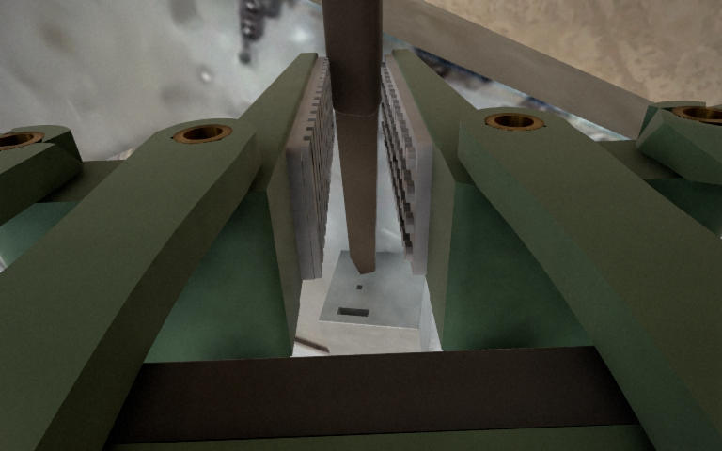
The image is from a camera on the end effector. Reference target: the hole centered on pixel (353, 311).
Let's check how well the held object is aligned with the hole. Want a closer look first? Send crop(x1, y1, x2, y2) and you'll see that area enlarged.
crop(250, 160, 420, 330)
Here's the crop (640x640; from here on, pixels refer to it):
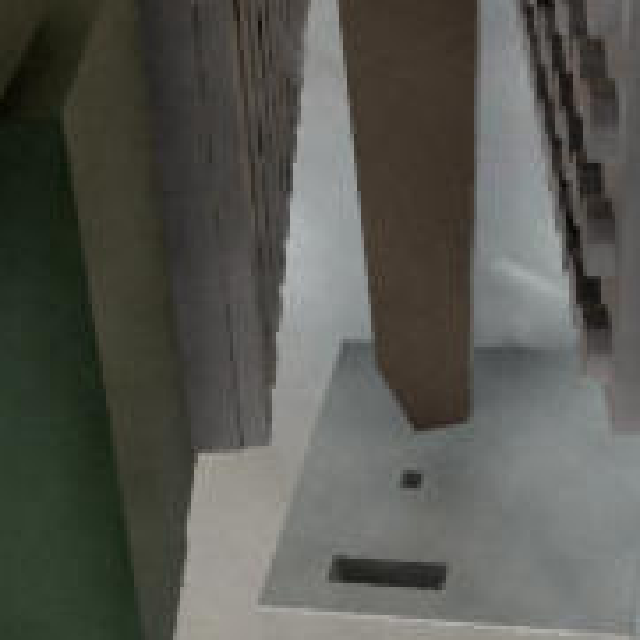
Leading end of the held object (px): (424, 429)
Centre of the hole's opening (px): (387, 573)
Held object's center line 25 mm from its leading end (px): (418, 273)
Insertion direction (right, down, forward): [0.15, 0.73, 0.66]
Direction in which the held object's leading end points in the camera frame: [0.03, 0.69, 0.72]
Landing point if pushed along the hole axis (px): (428, 445)
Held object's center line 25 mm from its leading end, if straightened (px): (386, 261)
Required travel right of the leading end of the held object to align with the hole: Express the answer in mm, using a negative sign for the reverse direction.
-7.5
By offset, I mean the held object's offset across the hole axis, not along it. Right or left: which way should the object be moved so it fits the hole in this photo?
left
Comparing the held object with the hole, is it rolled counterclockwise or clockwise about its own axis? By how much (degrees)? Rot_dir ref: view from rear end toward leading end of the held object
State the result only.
6° clockwise
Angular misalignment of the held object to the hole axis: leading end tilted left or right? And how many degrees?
6° left
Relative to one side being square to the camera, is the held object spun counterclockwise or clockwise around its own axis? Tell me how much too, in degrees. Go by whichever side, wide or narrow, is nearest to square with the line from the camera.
19° clockwise
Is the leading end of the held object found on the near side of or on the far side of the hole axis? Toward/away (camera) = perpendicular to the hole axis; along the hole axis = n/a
Far side
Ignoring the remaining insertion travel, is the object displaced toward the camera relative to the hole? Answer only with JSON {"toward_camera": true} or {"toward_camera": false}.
{"toward_camera": false}
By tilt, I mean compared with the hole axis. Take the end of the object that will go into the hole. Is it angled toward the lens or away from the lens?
Away from the lens
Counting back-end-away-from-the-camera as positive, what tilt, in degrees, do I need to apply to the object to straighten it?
6 degrees
